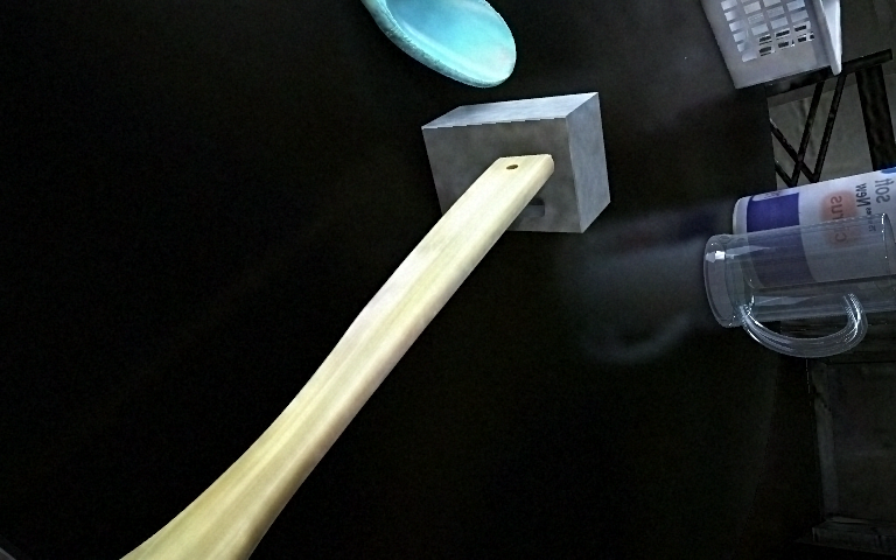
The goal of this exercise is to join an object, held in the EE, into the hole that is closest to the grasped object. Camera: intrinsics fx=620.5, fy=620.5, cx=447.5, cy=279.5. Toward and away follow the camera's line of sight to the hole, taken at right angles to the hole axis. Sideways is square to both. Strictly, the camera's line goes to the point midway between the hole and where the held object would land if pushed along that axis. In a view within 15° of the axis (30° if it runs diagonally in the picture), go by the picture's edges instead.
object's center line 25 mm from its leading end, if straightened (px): (498,185)
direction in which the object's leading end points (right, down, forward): [0.46, -0.57, 0.68]
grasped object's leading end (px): (526,163)
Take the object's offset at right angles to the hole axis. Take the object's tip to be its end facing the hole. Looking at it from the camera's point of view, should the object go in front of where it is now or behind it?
behind
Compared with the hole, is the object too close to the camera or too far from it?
Too close
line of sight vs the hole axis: 36°
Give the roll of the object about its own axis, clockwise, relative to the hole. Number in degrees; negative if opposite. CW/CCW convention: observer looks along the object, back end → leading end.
-1
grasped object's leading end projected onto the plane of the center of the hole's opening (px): (535,156)
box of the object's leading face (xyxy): [498, 153, 555, 174]
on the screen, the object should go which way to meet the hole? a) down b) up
a
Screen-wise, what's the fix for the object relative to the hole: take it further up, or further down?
Take it further down on the screen.
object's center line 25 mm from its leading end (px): (503,191)
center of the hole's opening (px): (518,206)
